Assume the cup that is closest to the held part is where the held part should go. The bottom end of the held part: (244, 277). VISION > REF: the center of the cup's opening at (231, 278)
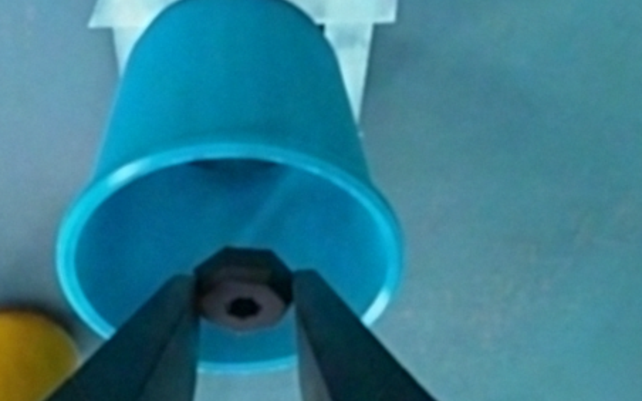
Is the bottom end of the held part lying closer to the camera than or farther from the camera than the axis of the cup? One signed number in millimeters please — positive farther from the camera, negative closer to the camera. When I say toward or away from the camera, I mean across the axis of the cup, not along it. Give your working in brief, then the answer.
Leading end at (244, 277), cup at (231, 278)
Gap along the axis ≈ 8.1 mm
Pushed straight in, it lands at (244, 244)
Its miss has a component of 34.8 px closer to the camera
Scale that way ≈ 3.44 px/mm
Offset = 34.8 / 3.44 = 10.1 mm
So: -10.1
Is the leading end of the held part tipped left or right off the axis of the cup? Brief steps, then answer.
Leading end at (244, 277)
10 mm back along its center line: (242, 323)
If it were straight, that would be at (245, 322)
The difference has a component of 2.4 px left
At about 5.87 px/mm, that's 2.4 / 5.87 = 0.4 mm
Its rear end leans asin(0.4 / 10) = 2° that way, so its leading end points right
So: Right
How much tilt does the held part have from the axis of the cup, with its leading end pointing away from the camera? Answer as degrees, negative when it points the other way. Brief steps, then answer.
If it were straight, the held part would be seen about 50° from end-on
It's seen about 50° from end-on
Its rear end leans 50 - 50 = 0°
So: 0
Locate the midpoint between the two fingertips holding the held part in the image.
(253, 285)
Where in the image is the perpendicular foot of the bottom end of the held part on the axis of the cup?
(231, 312)
